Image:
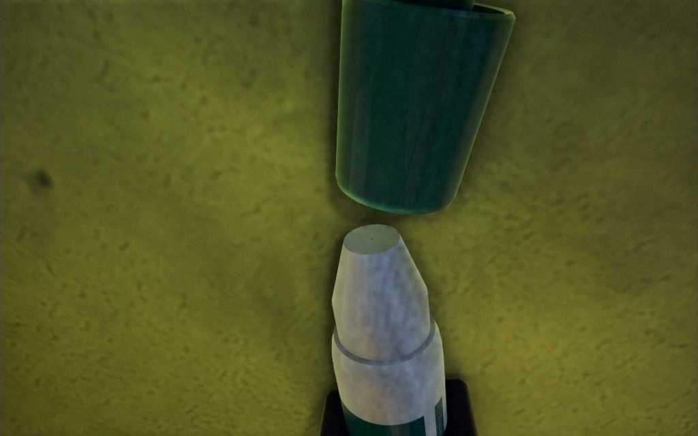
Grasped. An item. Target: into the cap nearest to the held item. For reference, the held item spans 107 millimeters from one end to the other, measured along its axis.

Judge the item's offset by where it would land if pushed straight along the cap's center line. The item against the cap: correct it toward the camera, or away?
away
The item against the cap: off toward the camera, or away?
toward the camera
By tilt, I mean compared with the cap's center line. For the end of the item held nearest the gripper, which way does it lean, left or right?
right
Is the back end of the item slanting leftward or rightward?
It slants rightward.
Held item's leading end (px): (371, 238)
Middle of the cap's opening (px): (394, 186)
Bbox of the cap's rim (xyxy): [340, 164, 449, 212]
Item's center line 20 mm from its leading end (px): (386, 344)
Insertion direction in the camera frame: [0.12, -0.87, -0.48]
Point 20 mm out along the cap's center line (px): (373, 303)
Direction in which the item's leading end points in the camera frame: [-0.14, -0.87, -0.48]
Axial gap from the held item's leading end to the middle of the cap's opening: 8.2 mm
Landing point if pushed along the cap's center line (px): (380, 186)
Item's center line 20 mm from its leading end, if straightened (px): (353, 344)
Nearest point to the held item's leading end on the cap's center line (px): (385, 238)
